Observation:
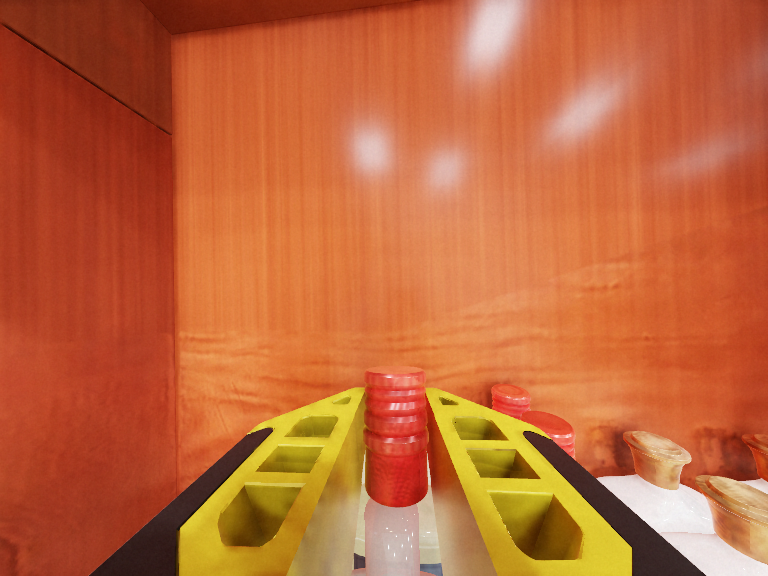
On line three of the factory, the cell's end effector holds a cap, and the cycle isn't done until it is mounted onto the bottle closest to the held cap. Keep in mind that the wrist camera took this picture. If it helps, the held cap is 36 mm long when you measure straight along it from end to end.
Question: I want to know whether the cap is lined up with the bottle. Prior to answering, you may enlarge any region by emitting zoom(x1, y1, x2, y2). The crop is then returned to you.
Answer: zoom(270, 286, 560, 576)
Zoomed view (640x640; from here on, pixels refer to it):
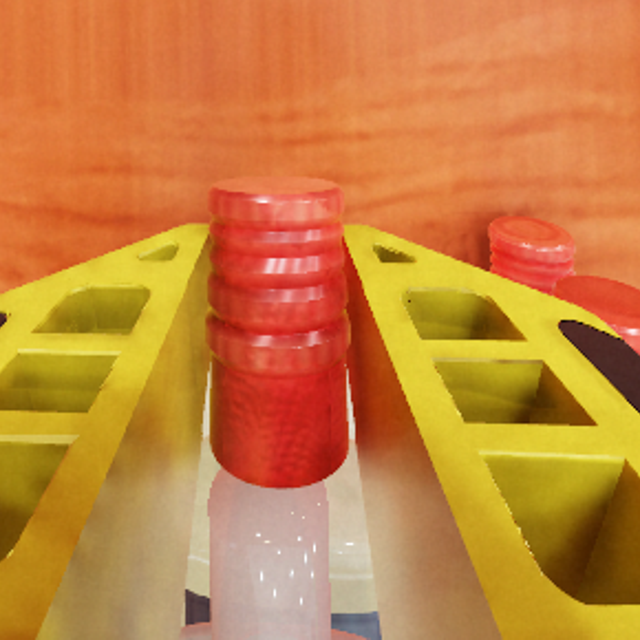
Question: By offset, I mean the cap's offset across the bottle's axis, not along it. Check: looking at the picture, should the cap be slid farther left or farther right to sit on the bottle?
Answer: Farther left
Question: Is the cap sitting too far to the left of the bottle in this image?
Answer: No
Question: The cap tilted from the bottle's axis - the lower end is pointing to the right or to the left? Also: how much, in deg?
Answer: 1 degree left
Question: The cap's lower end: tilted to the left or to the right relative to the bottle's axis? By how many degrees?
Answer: 1 degree left
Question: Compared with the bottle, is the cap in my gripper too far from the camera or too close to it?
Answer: It's too close to the camera.
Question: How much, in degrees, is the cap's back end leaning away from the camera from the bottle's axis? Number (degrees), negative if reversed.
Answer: 12
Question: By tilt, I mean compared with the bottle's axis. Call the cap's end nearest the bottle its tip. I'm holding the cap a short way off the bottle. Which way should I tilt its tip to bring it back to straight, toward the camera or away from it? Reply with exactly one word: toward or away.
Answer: away
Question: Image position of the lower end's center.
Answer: (278, 441)
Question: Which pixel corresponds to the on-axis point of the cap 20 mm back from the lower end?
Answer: (276, 294)
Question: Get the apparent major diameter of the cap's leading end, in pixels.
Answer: 140
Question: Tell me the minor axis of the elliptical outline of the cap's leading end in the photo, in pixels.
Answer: 92
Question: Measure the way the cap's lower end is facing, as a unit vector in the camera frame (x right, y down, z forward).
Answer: [0.01, 0.98, -0.21]
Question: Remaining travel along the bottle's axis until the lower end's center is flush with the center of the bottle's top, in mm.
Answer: 10.9 mm
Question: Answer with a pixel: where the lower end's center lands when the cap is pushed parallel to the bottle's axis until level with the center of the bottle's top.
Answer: (280, 514)
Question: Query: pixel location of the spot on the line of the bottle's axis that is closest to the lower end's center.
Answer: (266, 426)
